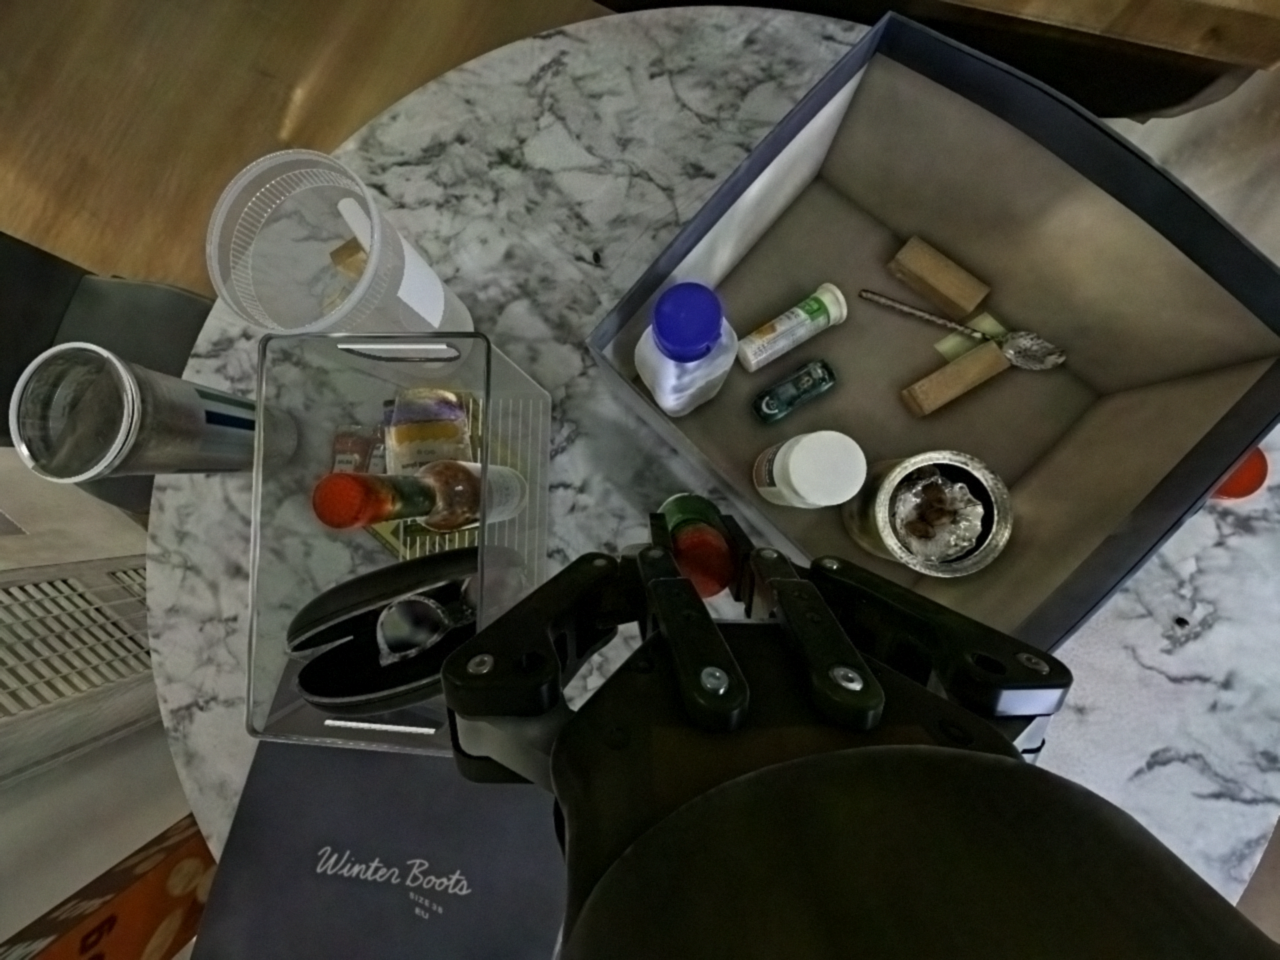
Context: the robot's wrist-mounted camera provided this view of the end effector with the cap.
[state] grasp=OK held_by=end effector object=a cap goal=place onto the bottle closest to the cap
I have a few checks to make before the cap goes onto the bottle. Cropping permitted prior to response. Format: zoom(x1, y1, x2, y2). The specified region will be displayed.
zoom(640, 490, 740, 590)
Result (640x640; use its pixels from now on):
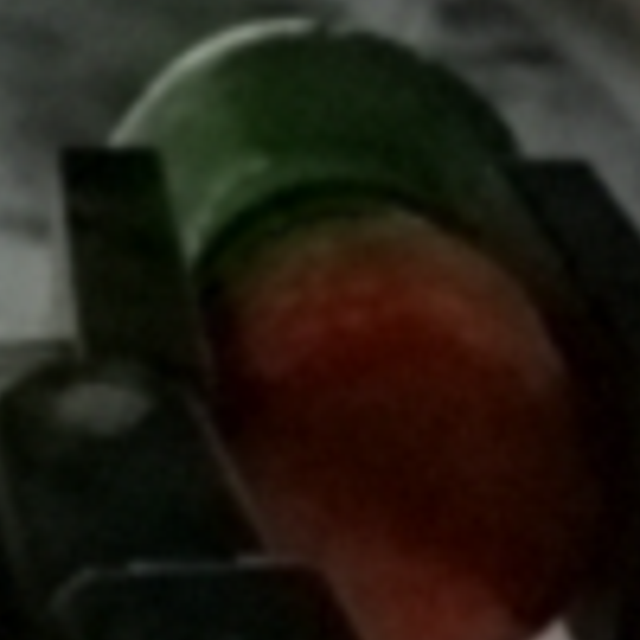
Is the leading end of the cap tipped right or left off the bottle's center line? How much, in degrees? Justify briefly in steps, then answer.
Leading end at [353, 395]
10 mm back along its center line: [383, 475]
If it were straight, that would be at [361, 421]
The difference has a component of 22.3 px right
At about 16.49 px/mm, that's 22.3 / 16.49 = 1.4 mm
Its back end leans asin(1.4 / 10) = 8° that way, so its leading end points left
So: left, 8°
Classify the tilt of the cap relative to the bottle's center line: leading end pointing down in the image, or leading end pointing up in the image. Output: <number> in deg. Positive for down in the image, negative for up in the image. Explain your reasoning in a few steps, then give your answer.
Leading end at [353, 395]
10 mm back along its center line: [383, 475]
If it were straight, that would be at [361, 421]
The difference has a component of 55.3 px down in the image
At about 16.43 px/mm, that's 55.3 / 16.43 = 3.4 mm
Its back end leans asin(3.4 / 10) = 20° that way, so its leading end points up in the image
So: -20
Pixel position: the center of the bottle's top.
[351, 377]
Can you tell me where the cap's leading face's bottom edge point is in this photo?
[341, 568]
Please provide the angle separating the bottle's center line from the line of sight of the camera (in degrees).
9°
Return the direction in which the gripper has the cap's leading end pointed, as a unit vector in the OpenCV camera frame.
[-0.04, -0.30, 0.95]
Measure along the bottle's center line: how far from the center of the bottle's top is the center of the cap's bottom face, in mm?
Can't tell exactly when looking along the axis: probably 1 to 19 mm. A look from the side would settle it.
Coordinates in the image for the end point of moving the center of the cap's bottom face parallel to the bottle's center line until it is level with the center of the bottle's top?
[347, 377]
